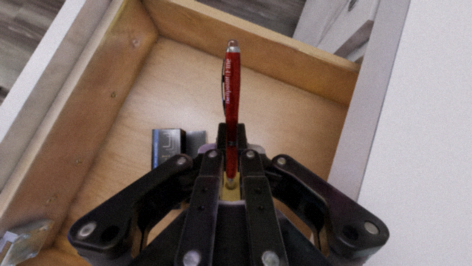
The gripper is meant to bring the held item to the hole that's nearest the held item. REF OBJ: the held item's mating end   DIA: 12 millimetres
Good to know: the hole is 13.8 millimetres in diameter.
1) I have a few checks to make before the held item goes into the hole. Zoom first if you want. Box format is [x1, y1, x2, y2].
[180, 130, 280, 230]
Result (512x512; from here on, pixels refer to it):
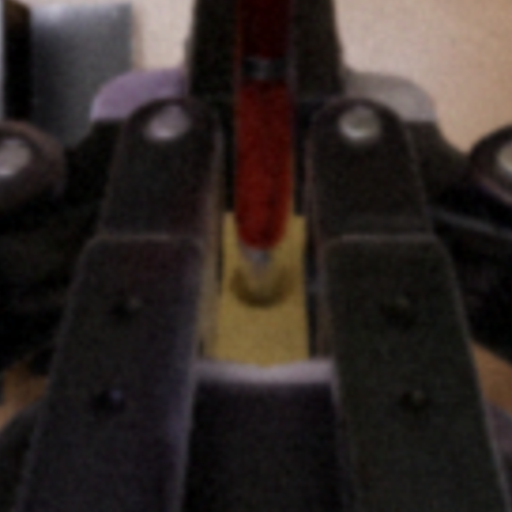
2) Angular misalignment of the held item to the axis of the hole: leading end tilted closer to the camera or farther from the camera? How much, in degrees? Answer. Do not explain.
Closer, 1°
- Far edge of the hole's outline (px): (262, 260)
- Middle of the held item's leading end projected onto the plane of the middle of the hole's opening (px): (260, 296)
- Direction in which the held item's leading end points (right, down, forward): [-0.02, 0.90, 0.43]
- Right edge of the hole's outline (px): (294, 284)
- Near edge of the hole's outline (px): (261, 309)
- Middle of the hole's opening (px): (261, 283)
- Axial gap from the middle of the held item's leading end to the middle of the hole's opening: 1.2 mm
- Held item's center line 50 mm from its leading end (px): (263, 76)
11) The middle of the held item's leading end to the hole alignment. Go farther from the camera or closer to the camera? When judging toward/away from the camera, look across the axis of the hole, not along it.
Farther
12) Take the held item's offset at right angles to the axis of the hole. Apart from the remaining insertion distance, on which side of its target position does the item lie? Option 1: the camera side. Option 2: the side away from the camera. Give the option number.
1
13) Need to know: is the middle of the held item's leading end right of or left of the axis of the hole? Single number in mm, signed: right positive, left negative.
-0.1
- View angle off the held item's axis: 47°
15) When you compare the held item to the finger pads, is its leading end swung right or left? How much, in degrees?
0°
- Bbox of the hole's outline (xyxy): [229, 260, 294, 308]
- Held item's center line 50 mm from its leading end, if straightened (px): (266, 79)
